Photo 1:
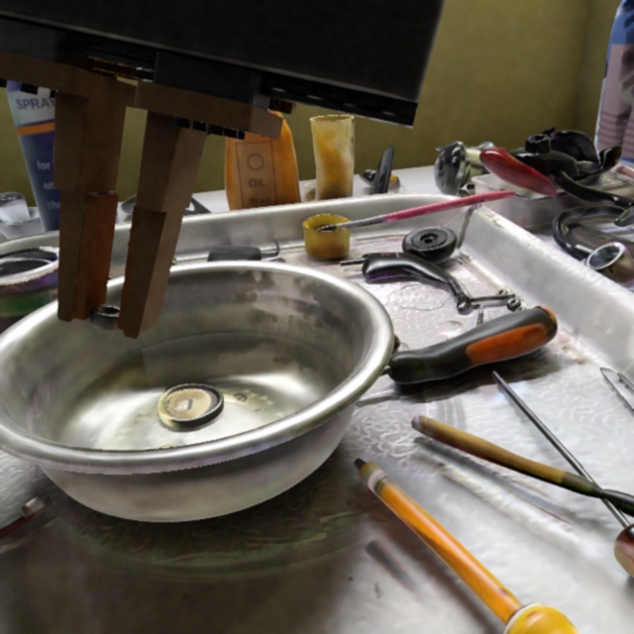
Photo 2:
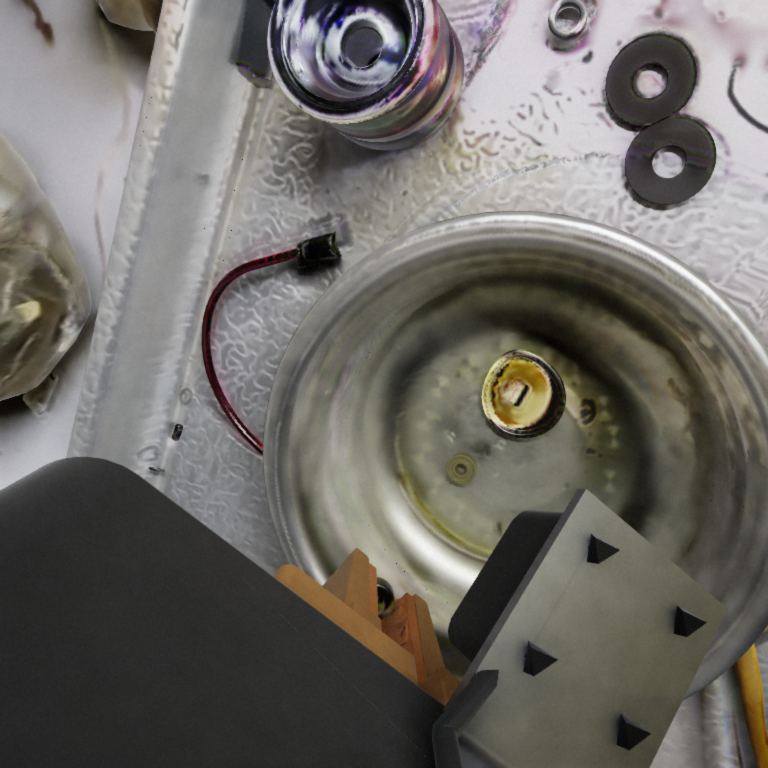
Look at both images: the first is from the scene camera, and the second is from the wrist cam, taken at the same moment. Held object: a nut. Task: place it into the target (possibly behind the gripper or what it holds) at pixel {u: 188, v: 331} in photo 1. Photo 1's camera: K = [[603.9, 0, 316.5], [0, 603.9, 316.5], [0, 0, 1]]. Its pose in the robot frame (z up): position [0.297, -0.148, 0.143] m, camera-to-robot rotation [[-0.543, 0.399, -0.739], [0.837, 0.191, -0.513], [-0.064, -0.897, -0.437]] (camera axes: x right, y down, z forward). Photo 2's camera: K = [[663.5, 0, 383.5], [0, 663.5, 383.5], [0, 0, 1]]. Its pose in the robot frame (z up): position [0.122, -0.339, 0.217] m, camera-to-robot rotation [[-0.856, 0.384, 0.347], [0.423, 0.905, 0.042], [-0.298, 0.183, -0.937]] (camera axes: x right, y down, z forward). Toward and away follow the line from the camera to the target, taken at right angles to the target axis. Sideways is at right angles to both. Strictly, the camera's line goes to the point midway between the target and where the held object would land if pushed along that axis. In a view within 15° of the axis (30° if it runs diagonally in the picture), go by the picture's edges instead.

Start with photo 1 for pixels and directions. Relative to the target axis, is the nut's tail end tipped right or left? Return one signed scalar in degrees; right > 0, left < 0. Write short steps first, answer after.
Leading end at (107, 324)
10 mm back along its center line: (111, 290)
If it were straight, that would be at (100, 292)
The difference has a component of 11.4 px right
At about 3.8 px/mm, that's 11.4 / 3.8 = 3.0 mm
Its tail end leans asin(3.0 / 10) = 17° that way, so its leading end points left
Answer: 17
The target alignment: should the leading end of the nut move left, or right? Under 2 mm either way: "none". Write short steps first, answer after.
Leading end at (107, 324), target at (188, 331)
Gap along the axis ≈ 21.2 mm
Pushed straight in, it lands at (123, 387)
Its miss has a component of 74.5 px left
Scale that way ≈ 3.19 px/mm
Offset = 74.5 / 3.19 = 23.4 mm
Answer: Right
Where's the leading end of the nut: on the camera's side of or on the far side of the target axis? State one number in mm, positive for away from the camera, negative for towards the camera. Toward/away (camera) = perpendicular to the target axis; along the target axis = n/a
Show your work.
Photo 1: leading end at (107, 324), target at (188, 331)
Photo 2: leading end at (373, 594), target at (502, 489)
Let g be the gap along the axis, d the offset away from photo 1's camera, and s the offset to the right in photo 1
s ≈ -23.3 mm
In photo 1 it looks 5.7 mm out along the axis: 0.9 g + 0.43 d + 0.03 s = 5.7
In photo 2 it looks 37.0 mm out along the axis: 0.36 g - 0.93 d - 0.1 s = 37.0
Solving: g = 21.0 mm, d = -29.1 mm
Answer: -29.1
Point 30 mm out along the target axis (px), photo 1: (173, 250)
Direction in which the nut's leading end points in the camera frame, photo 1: [-0.20, 0.94, 0.28]
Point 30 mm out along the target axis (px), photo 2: (485, 534)
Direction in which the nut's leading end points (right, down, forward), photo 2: [-0.01, -0.19, 0.98]
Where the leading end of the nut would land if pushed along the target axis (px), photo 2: (397, 558)
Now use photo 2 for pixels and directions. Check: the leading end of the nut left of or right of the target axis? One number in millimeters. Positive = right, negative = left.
-16.1
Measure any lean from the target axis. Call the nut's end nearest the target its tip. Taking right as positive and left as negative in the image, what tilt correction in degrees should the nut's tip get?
16°
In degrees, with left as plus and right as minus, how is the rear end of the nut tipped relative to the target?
-16°
